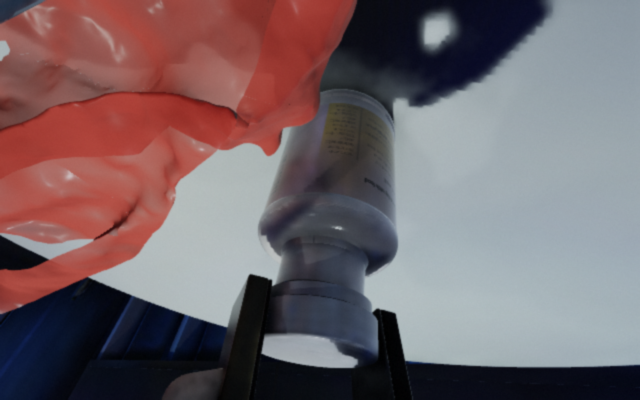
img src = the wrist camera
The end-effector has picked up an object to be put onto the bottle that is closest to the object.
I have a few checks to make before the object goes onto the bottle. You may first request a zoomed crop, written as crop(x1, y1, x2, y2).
crop(260, 230, 430, 400)
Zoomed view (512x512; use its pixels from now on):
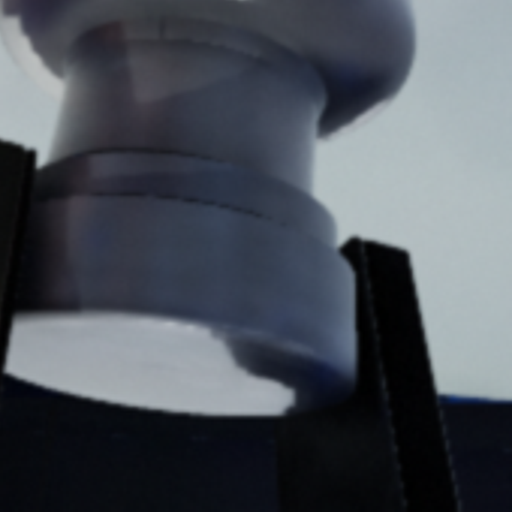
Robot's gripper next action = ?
Shift the object 3 mm away from the viewer. Then guide it straight on.
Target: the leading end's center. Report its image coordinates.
(174, 221)
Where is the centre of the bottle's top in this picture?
(175, 206)
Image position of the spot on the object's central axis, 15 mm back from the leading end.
(158, 367)
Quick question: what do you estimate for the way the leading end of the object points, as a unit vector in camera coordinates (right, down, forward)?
[0.11, -0.77, 0.63]
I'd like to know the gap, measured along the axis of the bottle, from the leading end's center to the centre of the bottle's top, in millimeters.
3 mm
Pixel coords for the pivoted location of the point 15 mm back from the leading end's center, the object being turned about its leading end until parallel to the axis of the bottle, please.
(153, 366)
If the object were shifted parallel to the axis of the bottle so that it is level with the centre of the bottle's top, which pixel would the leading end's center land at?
(178, 198)
